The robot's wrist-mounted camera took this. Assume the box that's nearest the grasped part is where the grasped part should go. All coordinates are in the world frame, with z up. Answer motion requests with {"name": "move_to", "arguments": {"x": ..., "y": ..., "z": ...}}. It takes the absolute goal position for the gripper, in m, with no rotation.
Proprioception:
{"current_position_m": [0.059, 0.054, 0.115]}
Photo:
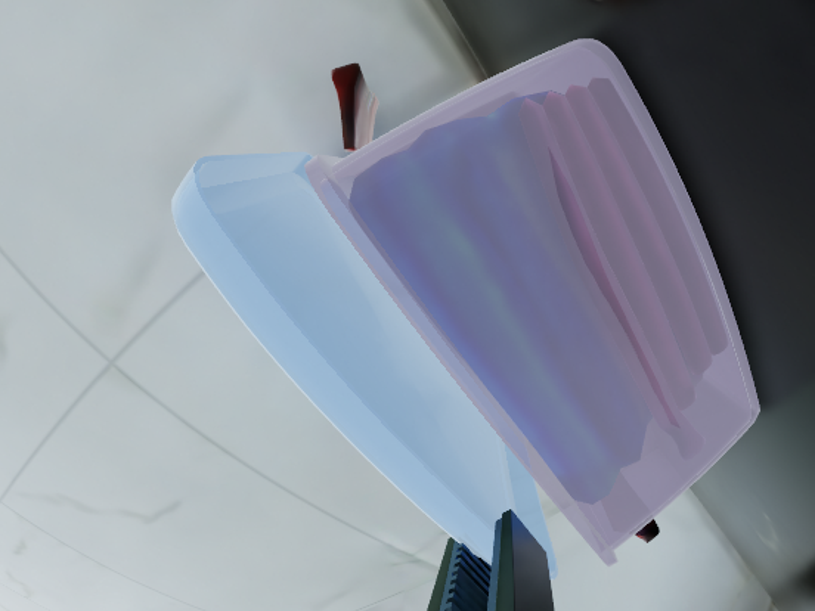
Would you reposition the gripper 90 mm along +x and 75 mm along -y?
{"name": "move_to", "arguments": {"x": 0.149, "y": -0.021, "z": 0.115}}
